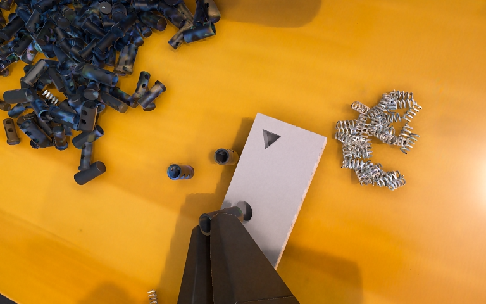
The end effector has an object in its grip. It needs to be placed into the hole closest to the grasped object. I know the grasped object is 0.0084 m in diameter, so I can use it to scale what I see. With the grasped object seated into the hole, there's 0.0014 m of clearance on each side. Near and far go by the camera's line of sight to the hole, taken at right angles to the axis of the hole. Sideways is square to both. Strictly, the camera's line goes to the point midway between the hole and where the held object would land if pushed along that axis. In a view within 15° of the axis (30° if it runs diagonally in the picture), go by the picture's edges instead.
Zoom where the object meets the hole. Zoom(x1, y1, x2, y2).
zoom(170, 160, 270, 260)
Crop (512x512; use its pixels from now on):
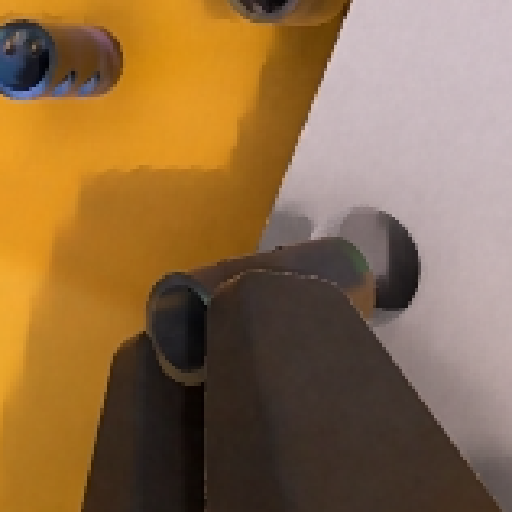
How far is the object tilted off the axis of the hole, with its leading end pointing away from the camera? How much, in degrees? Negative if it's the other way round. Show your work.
If it were straight, the object would be seen about 18° from end-on
It's seen about 42° from end-on
Its rear end leans 42 - 18 = 24° away from the camera, so its leading end points toward the camera
Final answer: -24
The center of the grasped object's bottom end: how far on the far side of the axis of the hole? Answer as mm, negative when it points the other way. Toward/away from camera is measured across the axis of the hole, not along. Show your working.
Leading end at (338, 285), hole at (361, 267)
Gap along the axis ≈ 15.7 mm
Pushed straight in, it lands at (385, 260)
Its miss has a component of 24.1 px toward the camera
Scale that way ≈ 10.33 px/mm
Offset = 24.1 / 10.33 = 2.3 mm
Final answer: -2.3
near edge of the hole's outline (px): (413, 240)
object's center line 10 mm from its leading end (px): (256, 308)
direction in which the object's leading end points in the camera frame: [0.63, -0.03, 0.77]
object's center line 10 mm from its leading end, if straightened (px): (303, 303)
